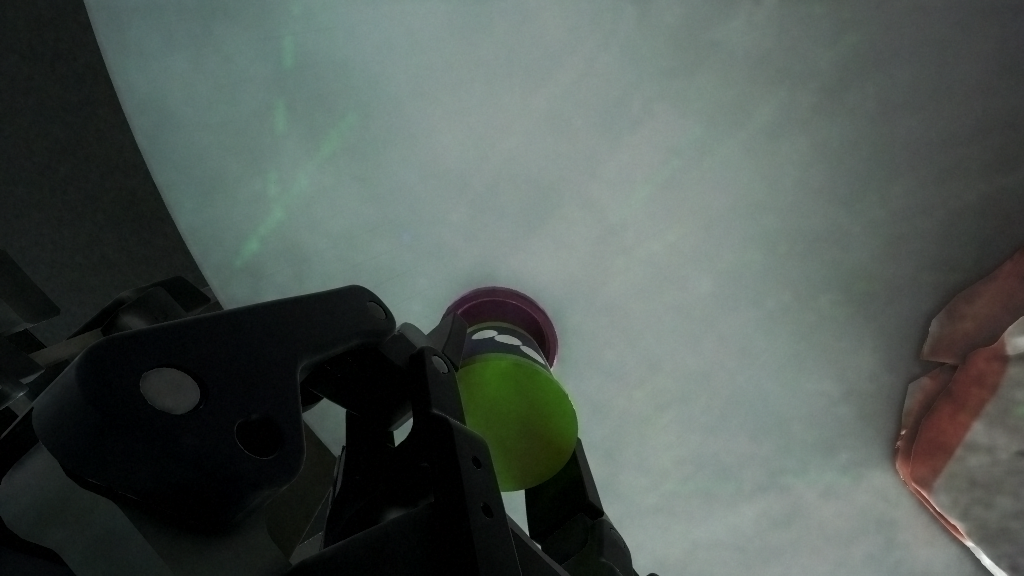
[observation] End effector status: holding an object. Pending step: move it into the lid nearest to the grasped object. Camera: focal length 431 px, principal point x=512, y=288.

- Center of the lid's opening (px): x=497, y=346
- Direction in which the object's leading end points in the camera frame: [-0.02, -0.27, 0.96]
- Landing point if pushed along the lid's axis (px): x=497, y=356
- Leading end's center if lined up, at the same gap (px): x=496, y=351
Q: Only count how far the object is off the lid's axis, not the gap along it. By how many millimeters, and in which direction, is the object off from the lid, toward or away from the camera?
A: 4.5 mm away from the camera
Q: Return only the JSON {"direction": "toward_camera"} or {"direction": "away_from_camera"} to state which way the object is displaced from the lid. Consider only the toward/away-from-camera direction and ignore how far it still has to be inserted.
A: {"direction": "away_from_camera"}
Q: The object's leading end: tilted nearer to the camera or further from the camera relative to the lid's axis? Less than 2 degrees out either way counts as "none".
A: none
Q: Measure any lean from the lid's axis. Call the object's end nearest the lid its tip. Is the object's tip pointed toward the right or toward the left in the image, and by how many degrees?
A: Toward the left, 3°
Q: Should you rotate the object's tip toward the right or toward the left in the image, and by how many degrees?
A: Toward the right, 3°
